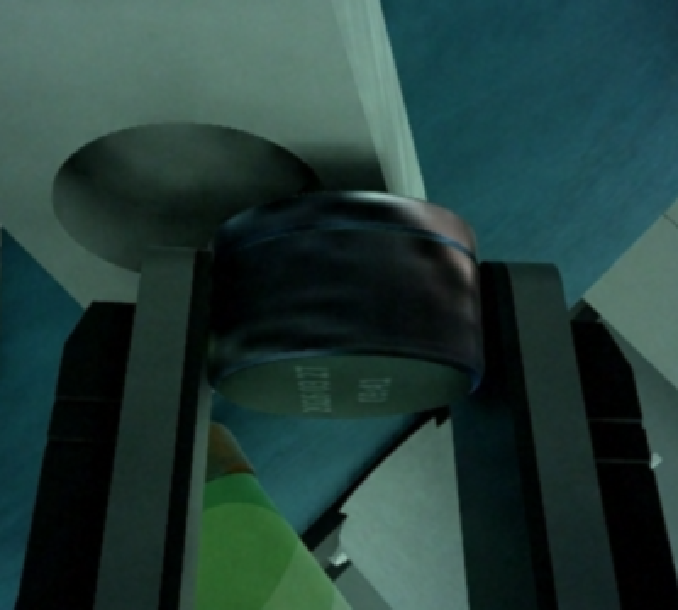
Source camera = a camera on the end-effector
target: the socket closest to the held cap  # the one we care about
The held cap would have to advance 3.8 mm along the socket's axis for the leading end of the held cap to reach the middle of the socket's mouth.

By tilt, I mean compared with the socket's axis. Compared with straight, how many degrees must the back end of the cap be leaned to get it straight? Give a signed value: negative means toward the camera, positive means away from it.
-9°

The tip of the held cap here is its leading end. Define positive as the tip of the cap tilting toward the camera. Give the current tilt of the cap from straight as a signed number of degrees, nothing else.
9

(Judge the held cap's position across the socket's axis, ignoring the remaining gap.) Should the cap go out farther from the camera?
No

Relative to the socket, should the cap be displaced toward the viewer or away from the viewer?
Toward the viewer

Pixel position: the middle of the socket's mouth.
(191,212)

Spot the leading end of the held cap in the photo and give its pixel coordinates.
(340,250)

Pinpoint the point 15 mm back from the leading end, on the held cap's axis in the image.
(343,384)

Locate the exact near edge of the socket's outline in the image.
(180,122)

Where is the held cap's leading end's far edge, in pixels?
(331,295)

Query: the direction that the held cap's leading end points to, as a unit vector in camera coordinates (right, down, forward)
[0.01, -0.94, 0.34]

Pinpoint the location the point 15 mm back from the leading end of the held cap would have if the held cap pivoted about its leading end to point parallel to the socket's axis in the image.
(345,377)

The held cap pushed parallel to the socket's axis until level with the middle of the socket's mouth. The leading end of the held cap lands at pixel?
(339,220)

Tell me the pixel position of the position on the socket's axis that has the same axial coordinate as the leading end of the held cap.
(189,242)
